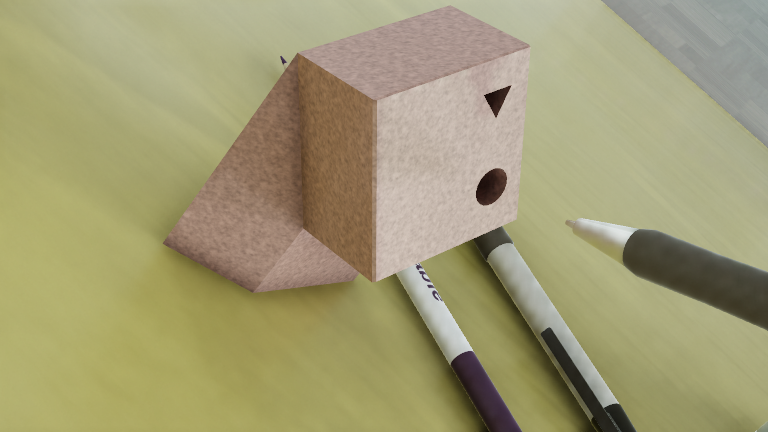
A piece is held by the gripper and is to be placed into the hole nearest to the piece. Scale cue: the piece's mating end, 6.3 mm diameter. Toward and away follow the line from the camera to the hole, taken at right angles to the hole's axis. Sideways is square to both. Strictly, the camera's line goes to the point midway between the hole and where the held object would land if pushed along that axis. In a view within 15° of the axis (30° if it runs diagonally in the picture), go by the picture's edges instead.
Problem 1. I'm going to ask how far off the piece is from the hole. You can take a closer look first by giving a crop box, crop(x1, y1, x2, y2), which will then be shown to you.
crop(370, 90, 650, 370)
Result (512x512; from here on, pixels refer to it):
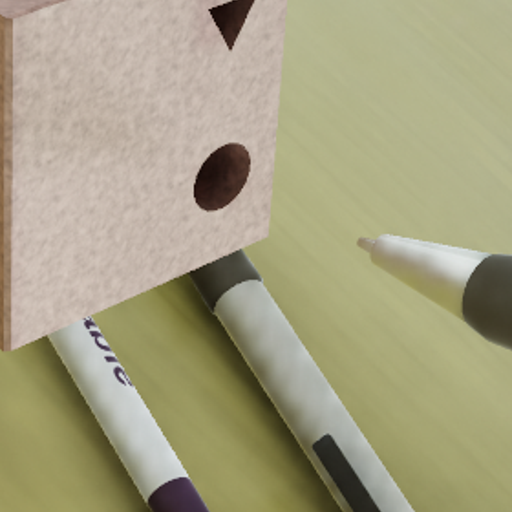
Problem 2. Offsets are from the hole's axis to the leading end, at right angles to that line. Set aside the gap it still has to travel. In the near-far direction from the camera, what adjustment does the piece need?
Move it farther from the camera.
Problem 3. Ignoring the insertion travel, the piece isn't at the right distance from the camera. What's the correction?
Move it farther from the camera.
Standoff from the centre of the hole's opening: 23.4 mm
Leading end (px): [360, 241]
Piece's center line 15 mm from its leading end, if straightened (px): [455, 301]
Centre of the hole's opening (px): [222, 177]
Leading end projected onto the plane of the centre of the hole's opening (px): [225, 157]
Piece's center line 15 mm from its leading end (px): [462, 281]
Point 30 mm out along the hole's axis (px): [396, 287]
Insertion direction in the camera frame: [-0.61, -0.44, 0.66]
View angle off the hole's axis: 52 degrees
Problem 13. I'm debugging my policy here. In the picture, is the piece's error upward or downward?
Upward
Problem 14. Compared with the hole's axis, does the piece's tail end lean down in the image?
No
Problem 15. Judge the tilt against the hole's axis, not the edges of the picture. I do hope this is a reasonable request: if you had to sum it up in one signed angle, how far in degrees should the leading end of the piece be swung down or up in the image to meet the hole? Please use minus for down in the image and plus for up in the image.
+9°
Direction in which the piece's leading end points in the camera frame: [-0.65, -0.29, 0.70]
